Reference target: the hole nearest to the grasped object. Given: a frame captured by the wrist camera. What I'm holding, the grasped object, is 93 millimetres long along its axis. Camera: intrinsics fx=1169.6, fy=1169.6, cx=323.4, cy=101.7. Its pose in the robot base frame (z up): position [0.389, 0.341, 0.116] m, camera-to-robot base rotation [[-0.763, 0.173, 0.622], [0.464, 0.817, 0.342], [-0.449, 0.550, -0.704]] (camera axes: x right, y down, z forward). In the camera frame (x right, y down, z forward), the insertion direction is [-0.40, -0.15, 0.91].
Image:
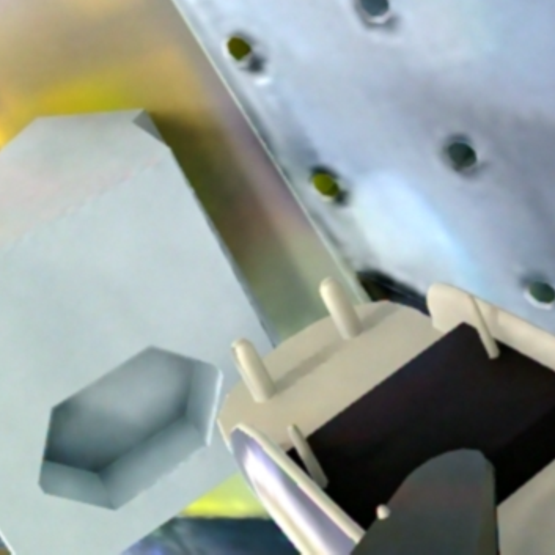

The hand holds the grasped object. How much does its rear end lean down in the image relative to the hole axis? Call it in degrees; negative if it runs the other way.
-1
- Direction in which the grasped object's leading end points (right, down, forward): [-0.44, -0.13, 0.89]
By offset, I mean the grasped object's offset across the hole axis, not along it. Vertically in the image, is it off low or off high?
High
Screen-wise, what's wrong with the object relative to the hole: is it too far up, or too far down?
It's too far up on the screen.
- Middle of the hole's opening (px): (132, 428)
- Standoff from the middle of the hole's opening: 17.3 mm
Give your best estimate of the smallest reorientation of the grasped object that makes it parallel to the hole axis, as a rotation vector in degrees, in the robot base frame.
[0, 3, 0]
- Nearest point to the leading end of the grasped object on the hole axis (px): (166, 483)
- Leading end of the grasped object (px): (285, 347)
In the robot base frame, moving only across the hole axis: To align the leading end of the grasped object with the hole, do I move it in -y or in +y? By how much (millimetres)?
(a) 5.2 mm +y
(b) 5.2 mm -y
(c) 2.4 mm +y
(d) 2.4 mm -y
a
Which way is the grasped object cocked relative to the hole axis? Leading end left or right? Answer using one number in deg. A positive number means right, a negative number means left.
-3
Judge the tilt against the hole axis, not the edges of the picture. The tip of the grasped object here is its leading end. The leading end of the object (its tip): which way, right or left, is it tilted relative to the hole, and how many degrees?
Left, 3°
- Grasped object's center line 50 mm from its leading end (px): (506, 519)
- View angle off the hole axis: 28°
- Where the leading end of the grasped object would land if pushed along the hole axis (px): (241, 306)
